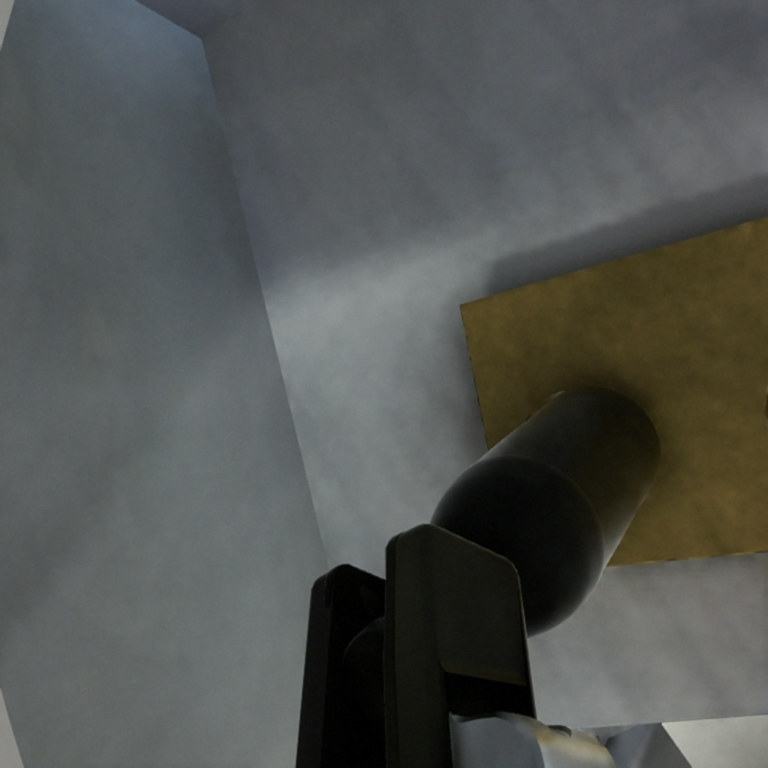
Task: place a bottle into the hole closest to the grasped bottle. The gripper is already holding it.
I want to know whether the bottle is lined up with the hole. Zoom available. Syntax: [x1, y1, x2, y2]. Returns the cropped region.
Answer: [440, 240, 760, 560]
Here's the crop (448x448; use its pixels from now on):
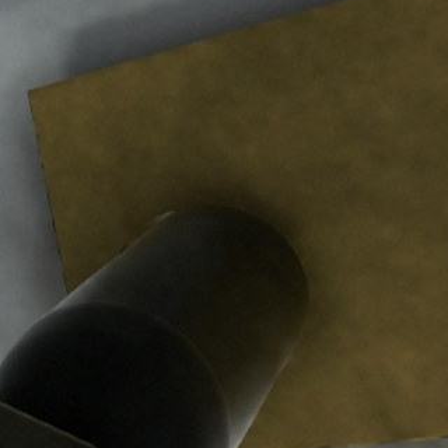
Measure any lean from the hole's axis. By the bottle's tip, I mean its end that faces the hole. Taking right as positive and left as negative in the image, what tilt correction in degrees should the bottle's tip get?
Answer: -2°
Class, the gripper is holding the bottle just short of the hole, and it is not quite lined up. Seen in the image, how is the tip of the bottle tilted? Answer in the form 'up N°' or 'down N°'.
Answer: up 14°
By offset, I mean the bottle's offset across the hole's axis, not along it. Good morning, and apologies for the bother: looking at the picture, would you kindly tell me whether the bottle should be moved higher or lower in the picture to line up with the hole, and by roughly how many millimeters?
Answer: Lower, by 3 mm
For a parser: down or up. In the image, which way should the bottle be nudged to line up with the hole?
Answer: down
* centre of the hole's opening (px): (194,299)
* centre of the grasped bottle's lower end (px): (219,288)
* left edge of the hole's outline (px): (107,295)
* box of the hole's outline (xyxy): [109, 208, 287, 391]
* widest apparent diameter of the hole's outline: 186 px
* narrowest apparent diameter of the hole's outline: 174 px
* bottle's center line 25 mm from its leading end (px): (180,335)
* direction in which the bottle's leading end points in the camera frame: [0.50, -0.24, 0.83]
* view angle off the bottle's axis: 23 deg
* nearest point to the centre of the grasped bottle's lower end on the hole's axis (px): (182,303)
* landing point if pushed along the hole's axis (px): (230,284)
